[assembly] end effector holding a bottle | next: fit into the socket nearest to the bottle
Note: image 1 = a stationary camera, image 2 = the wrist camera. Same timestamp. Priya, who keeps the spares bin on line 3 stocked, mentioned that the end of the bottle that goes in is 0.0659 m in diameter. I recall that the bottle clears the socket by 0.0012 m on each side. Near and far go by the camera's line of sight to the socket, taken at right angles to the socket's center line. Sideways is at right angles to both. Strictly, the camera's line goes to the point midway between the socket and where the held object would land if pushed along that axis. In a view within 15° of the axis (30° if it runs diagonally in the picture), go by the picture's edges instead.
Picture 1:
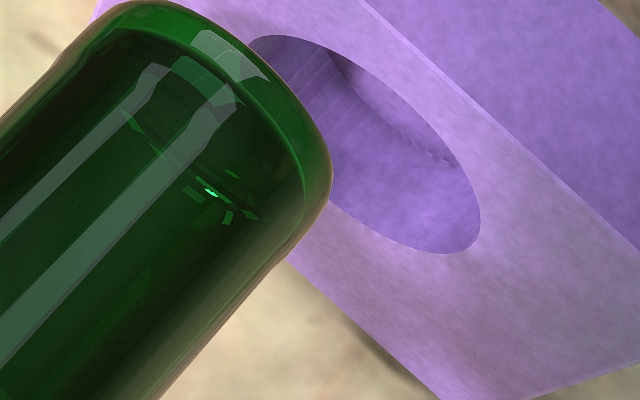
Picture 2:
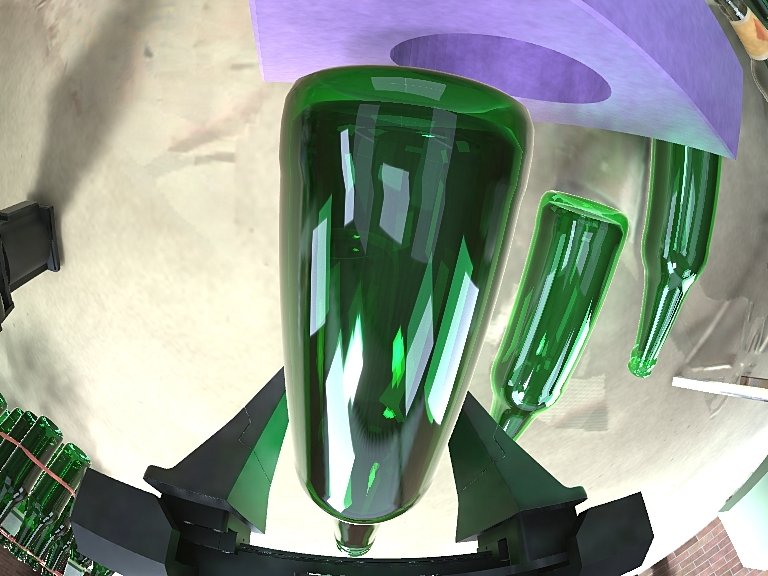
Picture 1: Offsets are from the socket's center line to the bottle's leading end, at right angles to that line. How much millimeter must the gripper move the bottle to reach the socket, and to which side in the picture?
29.0 mm to the right
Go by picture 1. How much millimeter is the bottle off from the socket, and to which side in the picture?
29.0 mm to the left
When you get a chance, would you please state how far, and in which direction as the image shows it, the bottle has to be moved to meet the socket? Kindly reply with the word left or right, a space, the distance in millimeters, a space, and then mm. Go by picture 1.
right 29.0 mm
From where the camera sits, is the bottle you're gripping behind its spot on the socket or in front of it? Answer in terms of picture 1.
In front
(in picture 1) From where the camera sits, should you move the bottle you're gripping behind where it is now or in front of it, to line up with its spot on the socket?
Behind
